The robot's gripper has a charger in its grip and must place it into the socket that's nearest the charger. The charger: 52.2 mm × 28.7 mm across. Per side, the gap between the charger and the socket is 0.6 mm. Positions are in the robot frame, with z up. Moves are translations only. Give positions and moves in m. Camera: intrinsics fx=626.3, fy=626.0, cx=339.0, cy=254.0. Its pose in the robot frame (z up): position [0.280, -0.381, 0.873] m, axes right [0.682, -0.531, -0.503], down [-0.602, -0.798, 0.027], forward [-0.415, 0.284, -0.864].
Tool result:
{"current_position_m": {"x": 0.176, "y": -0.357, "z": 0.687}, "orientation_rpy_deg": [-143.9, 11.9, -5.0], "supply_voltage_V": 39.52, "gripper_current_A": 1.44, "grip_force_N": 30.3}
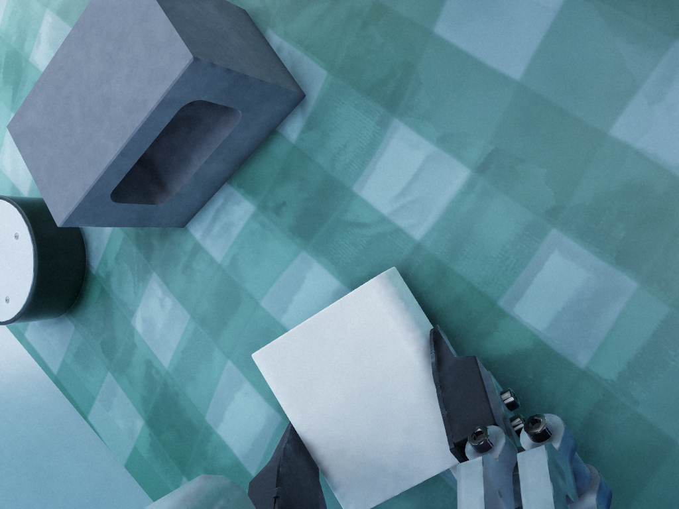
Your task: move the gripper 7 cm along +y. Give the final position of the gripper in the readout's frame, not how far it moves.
{"x": 0.176, "y": -0.287, "z": 0.687}
